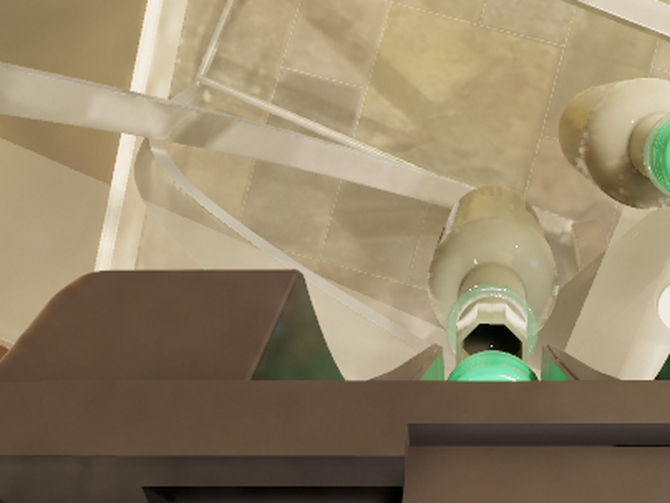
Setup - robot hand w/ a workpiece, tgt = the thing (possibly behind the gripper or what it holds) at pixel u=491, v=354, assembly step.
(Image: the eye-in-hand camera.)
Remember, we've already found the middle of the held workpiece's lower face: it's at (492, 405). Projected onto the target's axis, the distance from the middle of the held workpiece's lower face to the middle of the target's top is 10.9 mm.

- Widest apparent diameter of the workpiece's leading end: 112 px
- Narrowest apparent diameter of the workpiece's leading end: 104 px
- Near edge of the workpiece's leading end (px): (493, 350)
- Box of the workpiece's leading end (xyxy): [440, 350, 545, 462]
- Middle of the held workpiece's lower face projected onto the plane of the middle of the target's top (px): (493, 385)
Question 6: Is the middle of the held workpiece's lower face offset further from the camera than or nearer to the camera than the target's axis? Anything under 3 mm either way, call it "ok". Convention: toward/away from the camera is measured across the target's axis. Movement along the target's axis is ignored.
Further
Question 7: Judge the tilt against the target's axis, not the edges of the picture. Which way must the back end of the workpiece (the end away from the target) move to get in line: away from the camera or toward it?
Away from the camera
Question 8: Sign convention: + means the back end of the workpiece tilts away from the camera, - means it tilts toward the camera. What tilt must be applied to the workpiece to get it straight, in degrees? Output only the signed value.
+10
